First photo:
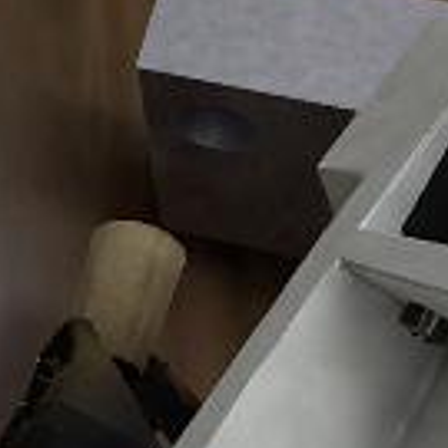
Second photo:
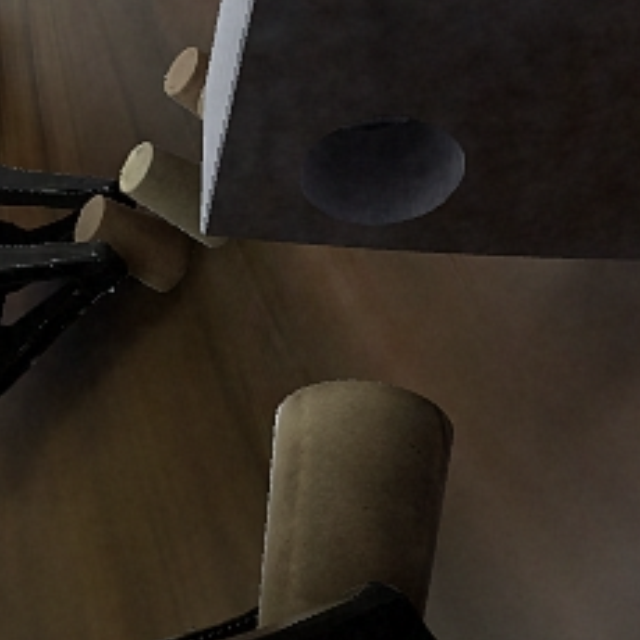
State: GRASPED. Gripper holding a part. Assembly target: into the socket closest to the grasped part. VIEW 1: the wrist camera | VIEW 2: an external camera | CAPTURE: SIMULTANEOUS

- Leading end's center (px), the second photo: (364, 427)
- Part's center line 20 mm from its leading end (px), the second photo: (346, 575)
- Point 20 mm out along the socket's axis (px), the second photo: (398, 297)
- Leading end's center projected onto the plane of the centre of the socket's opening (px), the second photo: (343, 211)
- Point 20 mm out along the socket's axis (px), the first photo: (192, 205)
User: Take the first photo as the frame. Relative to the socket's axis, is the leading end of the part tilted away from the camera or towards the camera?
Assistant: Away
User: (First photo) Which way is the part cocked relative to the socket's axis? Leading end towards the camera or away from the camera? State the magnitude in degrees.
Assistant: Away, 12 degrees
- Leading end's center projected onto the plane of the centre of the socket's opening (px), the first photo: (177, 113)
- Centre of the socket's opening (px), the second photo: (382, 174)
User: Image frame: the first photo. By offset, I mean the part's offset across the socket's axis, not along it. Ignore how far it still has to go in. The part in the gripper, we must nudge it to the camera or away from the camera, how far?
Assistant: Away from the camera, 2 mm.
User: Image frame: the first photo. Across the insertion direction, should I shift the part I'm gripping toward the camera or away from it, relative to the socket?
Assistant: I should shift it away from the camera.
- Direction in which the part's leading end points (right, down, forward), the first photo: [0.25, -0.84, 0.48]
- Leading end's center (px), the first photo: (138, 246)
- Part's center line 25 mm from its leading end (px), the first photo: (110, 346)
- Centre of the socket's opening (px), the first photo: (214, 128)
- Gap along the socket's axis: 34 mm
